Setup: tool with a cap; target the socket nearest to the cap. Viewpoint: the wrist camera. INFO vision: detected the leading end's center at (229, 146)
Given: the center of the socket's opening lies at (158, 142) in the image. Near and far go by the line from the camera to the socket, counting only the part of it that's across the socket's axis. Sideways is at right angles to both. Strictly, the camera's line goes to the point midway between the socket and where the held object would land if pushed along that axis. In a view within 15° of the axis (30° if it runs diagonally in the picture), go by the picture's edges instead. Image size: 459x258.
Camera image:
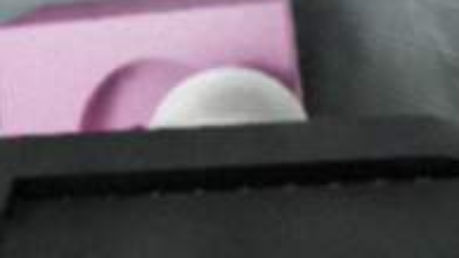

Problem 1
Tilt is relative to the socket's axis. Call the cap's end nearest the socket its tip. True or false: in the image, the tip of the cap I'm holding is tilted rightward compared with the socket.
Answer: False
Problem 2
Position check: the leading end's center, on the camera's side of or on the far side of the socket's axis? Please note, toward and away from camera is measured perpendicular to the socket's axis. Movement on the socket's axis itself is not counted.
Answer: Camera's side
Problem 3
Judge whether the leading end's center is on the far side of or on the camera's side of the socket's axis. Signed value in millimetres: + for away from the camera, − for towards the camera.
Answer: -8.6
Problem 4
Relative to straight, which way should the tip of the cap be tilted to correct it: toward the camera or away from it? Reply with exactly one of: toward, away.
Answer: away
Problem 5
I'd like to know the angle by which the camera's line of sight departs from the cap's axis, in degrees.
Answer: 30 deg
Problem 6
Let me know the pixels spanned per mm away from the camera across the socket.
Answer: 4.0
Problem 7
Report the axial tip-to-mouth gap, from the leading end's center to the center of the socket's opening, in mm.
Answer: 4.8 mm
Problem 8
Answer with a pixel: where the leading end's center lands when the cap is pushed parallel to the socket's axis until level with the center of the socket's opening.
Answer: (231, 139)
